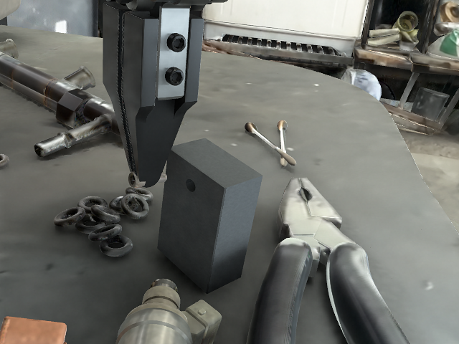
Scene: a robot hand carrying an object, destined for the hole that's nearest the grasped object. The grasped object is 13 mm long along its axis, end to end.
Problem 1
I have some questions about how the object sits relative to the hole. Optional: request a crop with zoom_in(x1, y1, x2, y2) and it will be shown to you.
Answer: zoom_in(120, 100, 240, 220)
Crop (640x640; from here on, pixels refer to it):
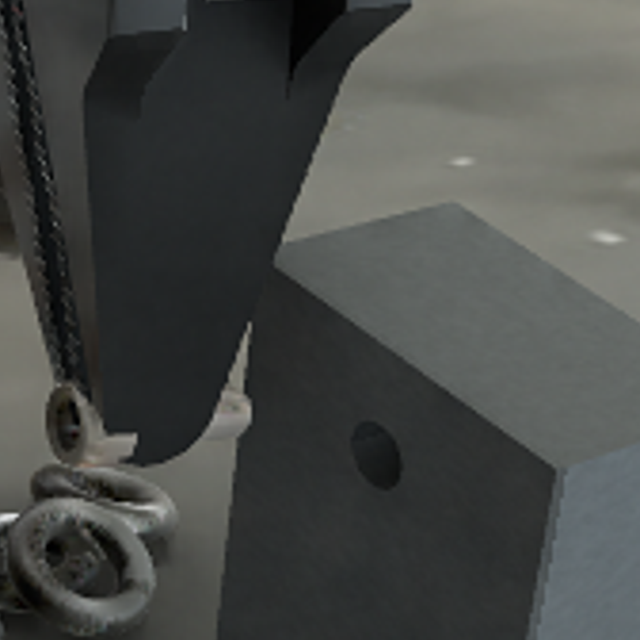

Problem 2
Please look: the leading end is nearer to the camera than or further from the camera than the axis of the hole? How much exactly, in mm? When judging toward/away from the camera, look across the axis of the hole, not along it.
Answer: 7.1 mm nearer

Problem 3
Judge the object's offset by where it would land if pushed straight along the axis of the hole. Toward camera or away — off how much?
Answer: 7.1 mm toward the camera.

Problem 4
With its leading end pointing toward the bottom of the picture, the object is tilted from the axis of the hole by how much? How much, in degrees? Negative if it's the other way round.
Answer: 10.4

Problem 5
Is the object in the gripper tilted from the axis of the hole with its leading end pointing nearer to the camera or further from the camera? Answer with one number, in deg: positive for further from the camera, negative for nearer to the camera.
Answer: -0.1
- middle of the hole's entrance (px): (376, 455)
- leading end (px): (241, 410)
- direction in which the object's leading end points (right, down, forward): [0.77, -0.05, 0.63]
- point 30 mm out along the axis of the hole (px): (25, 566)
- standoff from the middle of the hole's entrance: 14.8 mm
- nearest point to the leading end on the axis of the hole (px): (212, 507)
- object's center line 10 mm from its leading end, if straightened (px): (118, 446)
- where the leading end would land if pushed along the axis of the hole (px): (408, 361)
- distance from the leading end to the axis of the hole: 9.1 mm
